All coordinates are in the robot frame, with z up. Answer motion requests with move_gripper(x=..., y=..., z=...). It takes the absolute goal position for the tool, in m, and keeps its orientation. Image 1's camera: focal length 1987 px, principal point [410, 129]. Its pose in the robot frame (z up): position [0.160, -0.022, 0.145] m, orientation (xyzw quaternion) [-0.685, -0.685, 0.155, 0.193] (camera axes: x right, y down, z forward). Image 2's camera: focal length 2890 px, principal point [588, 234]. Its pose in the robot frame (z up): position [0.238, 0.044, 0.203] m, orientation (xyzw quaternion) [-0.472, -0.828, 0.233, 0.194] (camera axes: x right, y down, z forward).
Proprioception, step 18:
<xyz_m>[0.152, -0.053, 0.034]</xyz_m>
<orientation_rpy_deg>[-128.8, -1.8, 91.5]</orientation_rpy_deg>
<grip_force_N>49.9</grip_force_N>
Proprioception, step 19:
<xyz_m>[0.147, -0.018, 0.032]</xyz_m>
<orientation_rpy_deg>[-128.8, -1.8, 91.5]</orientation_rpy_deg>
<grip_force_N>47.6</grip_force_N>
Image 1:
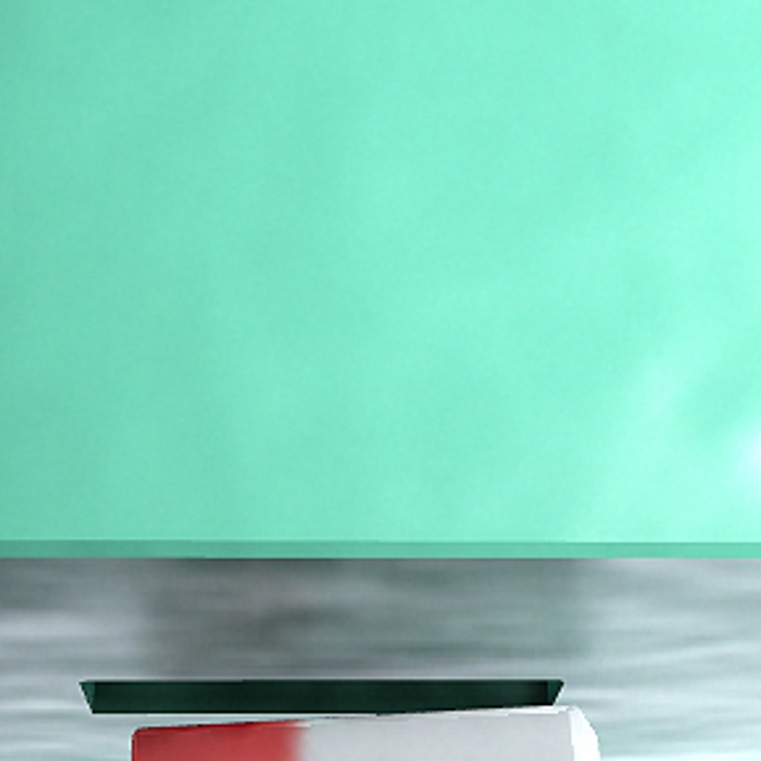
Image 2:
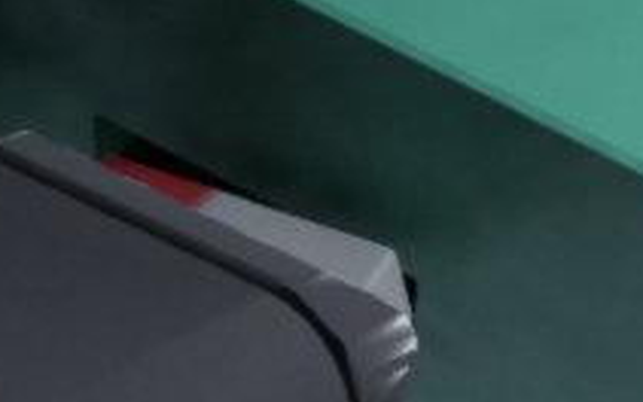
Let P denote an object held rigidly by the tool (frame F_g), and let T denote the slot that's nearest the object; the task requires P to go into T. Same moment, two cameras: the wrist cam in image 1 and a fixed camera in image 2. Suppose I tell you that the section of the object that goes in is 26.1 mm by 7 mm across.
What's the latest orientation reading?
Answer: [-128.8, -1.8, 91.5]
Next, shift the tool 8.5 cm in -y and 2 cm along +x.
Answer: move_gripper(x=0.167, y=-0.103, z=0.032)
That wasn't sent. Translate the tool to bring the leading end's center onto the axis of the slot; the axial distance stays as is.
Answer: move_gripper(x=0.147, y=-0.020, z=0.027)
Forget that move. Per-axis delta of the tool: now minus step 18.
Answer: [-0.005, 0.035, -0.002]
